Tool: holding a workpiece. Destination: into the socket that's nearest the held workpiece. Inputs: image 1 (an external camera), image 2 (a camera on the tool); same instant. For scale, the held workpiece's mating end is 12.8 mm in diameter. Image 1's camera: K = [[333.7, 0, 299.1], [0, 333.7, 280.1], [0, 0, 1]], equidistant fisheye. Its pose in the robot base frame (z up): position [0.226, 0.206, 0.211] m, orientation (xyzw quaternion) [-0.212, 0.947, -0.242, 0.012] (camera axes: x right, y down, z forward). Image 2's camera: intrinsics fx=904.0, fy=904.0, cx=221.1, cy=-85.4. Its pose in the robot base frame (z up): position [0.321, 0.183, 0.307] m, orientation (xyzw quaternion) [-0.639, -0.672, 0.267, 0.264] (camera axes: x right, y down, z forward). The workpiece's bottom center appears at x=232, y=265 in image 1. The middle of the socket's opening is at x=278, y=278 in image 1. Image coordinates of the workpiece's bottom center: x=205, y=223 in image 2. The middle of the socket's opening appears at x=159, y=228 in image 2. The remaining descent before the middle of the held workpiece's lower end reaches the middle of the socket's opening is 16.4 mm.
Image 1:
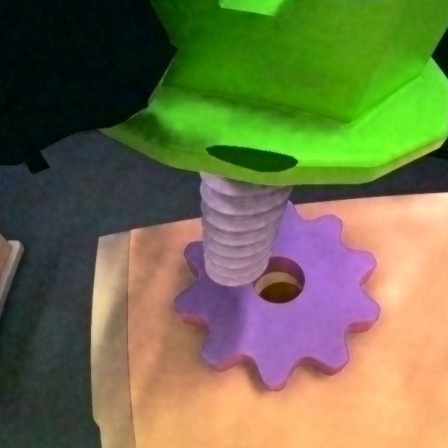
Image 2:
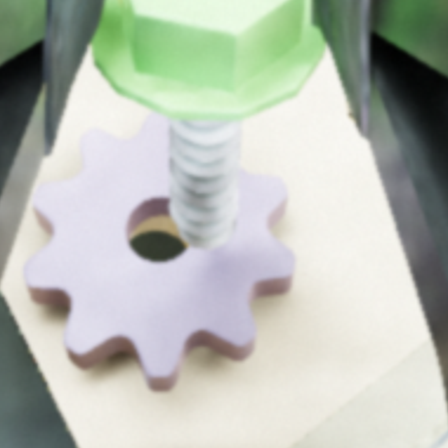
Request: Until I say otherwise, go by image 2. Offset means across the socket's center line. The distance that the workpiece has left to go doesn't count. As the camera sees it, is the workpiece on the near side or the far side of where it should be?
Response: the near side

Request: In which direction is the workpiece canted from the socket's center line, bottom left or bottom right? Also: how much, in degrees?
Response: Left, 1.6°

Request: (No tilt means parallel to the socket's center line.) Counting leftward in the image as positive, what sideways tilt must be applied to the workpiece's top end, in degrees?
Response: 1.6°

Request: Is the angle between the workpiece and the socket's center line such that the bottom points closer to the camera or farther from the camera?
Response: Closer

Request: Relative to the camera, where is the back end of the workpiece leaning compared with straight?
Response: Away from the camera
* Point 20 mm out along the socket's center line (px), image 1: x=281, y=232
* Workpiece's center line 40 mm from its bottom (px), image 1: x=254, y=99
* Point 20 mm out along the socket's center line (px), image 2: x=155, y=178
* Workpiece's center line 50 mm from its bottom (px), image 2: x=212, y=17
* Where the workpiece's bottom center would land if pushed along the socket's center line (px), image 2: x=205, y=261
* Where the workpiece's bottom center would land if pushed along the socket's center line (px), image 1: x=239, y=299
